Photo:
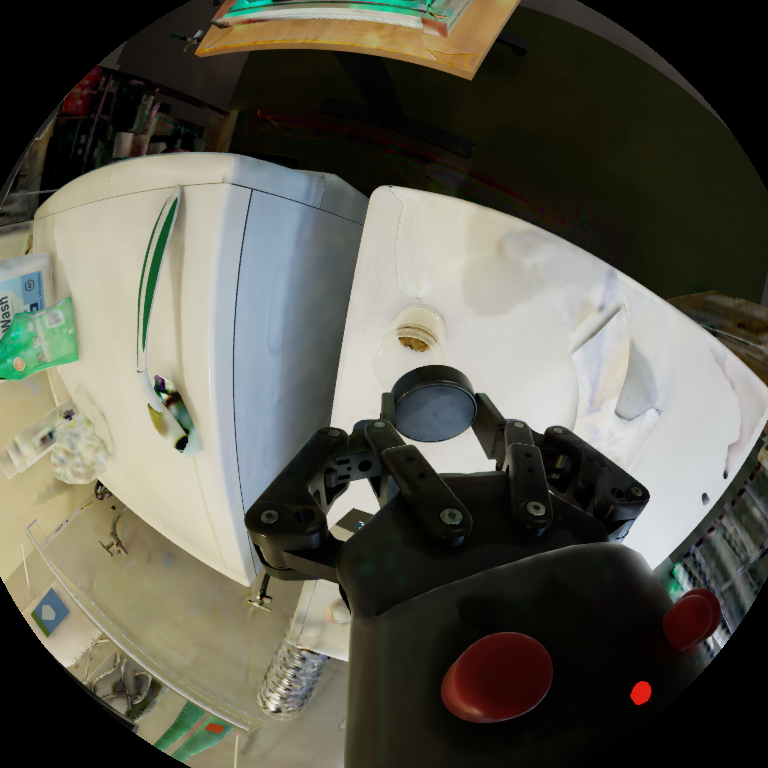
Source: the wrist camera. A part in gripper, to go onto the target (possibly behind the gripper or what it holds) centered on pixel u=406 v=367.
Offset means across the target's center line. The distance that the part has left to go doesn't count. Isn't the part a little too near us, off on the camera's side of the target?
No

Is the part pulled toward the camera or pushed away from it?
pushed

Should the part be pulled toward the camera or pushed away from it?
pulled

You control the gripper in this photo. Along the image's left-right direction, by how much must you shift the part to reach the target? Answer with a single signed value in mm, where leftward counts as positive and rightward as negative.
+19.3 mm

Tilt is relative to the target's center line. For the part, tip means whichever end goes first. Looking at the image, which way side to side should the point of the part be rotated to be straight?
Right

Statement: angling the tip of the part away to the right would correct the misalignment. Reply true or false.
true

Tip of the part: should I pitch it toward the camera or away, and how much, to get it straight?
Away, 15°

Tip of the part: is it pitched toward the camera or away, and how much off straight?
Toward, 15°

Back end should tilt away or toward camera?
toward
